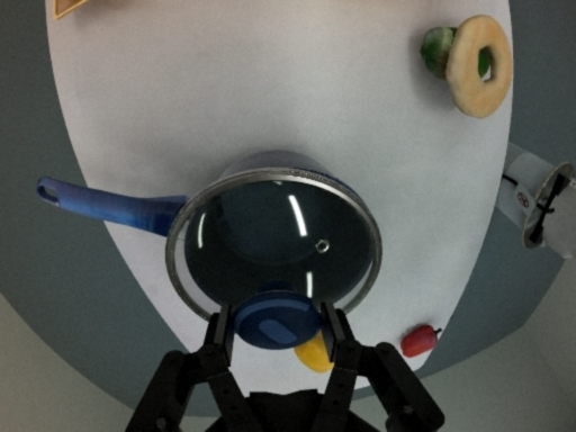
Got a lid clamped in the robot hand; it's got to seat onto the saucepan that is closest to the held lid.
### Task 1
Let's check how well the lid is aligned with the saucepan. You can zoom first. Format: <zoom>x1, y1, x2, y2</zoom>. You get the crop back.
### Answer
<zoom>100, 92, 440, 432</zoom>
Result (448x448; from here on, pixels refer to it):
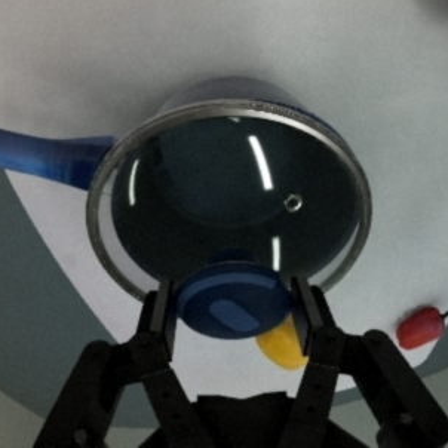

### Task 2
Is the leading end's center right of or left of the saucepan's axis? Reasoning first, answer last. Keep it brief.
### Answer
Leading end at [229, 238], saucepan at [240, 223]
Gap along the axis ≈ 22.6 mm
Pushed straight on, it lands at [227, 214]
Its miss has a component of 11.9 px left
Scale that way ≈ 1.52 px/mm
Offset = 11.9 / 1.52 = 7.8 mm
Answer: Left

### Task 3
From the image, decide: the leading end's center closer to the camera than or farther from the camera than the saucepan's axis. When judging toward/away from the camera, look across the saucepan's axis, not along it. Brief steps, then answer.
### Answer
Leading end at [229, 238], saucepan at [240, 223]
Gap along the axis ≈ 22.6 mm
Pushed straight on, it lands at [227, 214]
Its miss has a component of 10.7 px closer to the camera
Scale that way ≈ 1.16 px/mm
Offset = 10.7 / 1.16 = 9.2 mm
Answer: Closer
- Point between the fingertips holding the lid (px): [233, 295]
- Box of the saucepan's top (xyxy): [110, 98, 364, 300]
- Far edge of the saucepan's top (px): [248, 299]
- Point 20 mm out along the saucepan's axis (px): [243, 244]
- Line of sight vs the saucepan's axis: 41 degrees
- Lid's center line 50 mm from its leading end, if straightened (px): [236, 306]
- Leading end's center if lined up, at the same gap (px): [244, 247]
